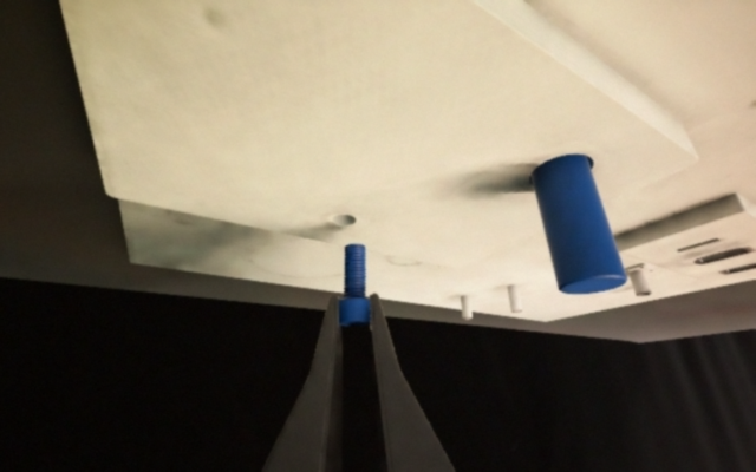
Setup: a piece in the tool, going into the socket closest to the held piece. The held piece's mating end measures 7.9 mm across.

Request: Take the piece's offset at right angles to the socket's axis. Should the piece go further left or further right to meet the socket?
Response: left

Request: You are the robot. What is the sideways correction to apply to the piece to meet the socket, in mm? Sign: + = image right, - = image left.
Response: -4 mm

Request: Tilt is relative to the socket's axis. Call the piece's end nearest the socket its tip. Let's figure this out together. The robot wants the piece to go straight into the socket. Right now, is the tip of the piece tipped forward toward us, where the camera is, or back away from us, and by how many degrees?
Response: Forward toward us, 4 degrees.

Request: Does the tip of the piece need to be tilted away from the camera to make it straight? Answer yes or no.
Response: yes

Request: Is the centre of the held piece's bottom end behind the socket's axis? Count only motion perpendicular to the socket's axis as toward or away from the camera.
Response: yes

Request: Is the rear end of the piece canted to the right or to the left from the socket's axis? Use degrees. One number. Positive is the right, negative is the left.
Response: 1

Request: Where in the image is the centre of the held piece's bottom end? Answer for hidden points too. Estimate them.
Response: [355, 247]

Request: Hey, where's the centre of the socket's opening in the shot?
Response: [344, 220]

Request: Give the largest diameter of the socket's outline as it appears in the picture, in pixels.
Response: 24

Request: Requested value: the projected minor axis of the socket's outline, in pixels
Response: 11

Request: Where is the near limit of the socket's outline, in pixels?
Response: [343, 214]

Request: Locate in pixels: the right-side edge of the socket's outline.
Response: [355, 220]

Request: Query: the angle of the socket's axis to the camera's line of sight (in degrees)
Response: 62

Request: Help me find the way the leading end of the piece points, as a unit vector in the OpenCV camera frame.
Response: [-0.02, -0.93, 0.36]

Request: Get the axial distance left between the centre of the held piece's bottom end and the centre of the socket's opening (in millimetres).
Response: 10

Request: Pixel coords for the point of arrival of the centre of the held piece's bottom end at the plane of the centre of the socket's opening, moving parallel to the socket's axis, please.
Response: [355, 223]

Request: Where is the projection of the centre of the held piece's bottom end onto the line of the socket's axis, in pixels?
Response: [343, 244]
